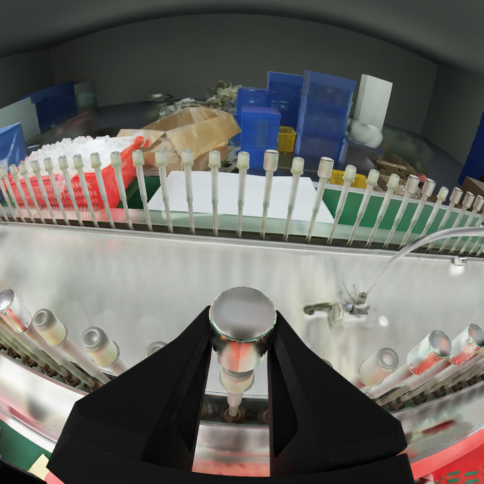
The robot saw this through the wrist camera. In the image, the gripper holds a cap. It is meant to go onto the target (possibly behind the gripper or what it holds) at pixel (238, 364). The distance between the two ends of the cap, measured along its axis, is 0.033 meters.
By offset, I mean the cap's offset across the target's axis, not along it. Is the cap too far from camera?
No
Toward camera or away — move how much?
2 mm away from the camera.
